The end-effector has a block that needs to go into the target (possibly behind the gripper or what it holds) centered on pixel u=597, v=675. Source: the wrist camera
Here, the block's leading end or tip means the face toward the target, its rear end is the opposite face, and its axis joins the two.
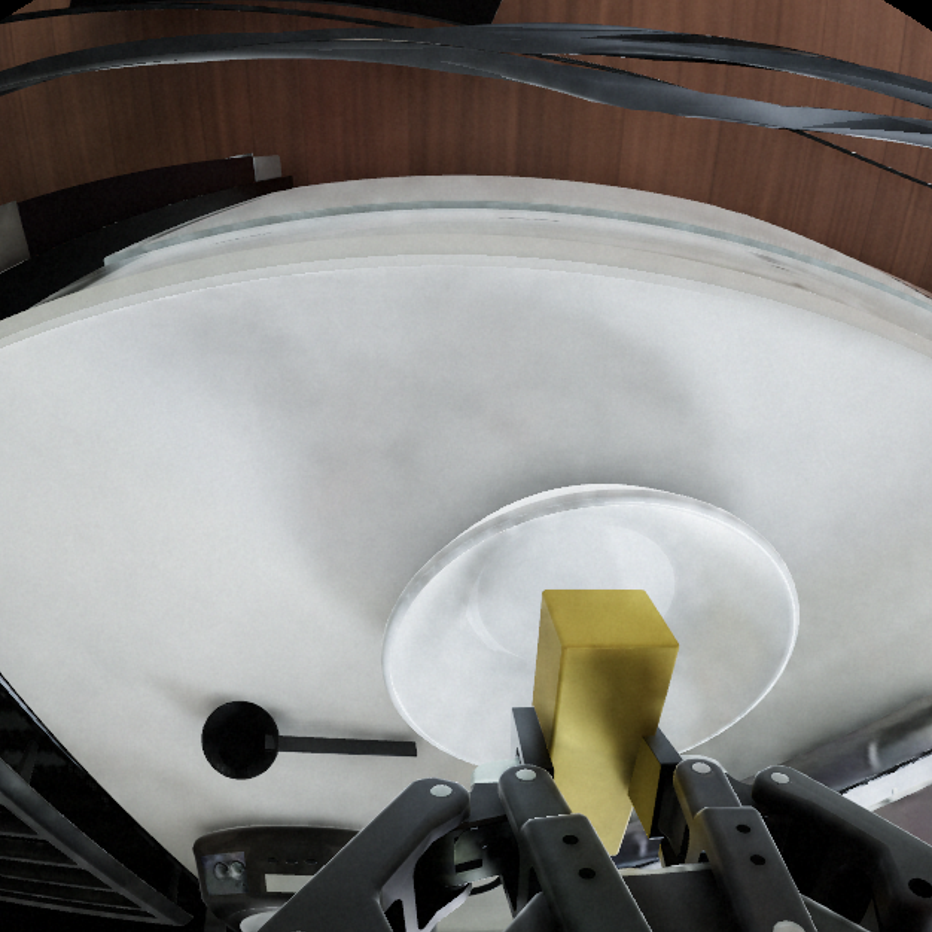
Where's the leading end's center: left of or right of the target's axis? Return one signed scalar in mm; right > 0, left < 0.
-8.0

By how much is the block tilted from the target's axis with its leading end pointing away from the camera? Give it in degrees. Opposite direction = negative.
13

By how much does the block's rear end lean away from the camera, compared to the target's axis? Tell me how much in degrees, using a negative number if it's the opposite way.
-13

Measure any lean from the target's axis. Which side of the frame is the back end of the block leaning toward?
Right

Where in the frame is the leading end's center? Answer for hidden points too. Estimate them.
(577, 708)

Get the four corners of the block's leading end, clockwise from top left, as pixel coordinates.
(541, 586), (646, 588), (600, 796), (521, 799)

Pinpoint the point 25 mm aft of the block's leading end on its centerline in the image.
(592, 767)

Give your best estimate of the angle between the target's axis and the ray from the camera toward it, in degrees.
53°

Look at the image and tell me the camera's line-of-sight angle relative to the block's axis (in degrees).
42°

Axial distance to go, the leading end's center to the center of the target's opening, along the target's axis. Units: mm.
11.3 mm

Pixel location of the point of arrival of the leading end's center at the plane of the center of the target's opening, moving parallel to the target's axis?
(572, 679)

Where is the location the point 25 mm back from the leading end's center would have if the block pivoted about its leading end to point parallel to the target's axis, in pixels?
(588, 780)
